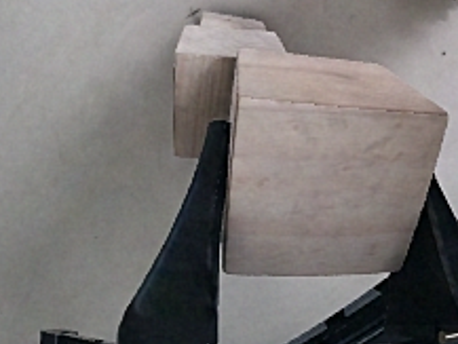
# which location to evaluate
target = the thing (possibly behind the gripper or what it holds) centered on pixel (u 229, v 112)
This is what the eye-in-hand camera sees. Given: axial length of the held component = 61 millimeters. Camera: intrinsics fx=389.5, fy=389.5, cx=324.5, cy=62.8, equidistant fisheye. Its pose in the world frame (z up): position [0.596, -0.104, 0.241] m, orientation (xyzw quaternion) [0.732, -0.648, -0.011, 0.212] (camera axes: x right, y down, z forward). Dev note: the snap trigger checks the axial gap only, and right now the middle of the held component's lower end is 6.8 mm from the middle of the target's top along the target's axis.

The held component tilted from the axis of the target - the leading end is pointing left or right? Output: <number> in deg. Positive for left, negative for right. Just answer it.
-2

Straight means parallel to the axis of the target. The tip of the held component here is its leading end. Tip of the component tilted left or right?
Right

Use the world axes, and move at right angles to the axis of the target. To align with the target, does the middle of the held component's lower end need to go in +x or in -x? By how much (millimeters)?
0.7 mm +x

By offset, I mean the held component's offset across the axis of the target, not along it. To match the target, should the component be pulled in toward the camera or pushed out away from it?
Pulled in

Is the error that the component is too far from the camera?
Yes

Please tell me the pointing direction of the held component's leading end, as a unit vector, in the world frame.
[-0.09, -0.06, -0.99]

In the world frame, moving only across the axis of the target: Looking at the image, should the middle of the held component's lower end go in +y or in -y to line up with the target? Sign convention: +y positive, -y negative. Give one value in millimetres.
30.0

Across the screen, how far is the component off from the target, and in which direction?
28.1 mm to the right

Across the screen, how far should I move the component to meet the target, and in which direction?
28.1 mm to the left

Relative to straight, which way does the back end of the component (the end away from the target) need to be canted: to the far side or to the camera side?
Far side

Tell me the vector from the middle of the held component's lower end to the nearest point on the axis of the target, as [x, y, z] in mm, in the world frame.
[0.7, 30.0, 0.0]

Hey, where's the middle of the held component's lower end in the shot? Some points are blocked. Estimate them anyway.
(300, 124)

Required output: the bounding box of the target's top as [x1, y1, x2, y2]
[172, 52, 292, 162]

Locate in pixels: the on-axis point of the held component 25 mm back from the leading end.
(311, 150)

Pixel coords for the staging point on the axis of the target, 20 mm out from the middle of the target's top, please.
(231, 135)

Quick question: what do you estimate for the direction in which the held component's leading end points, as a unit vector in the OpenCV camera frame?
[-0.21, -0.24, 0.95]

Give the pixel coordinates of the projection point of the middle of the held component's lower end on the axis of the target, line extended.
(230, 119)

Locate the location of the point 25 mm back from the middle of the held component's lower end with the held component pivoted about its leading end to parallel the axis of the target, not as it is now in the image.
(314, 155)

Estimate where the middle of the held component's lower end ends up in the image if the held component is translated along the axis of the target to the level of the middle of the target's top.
(297, 117)
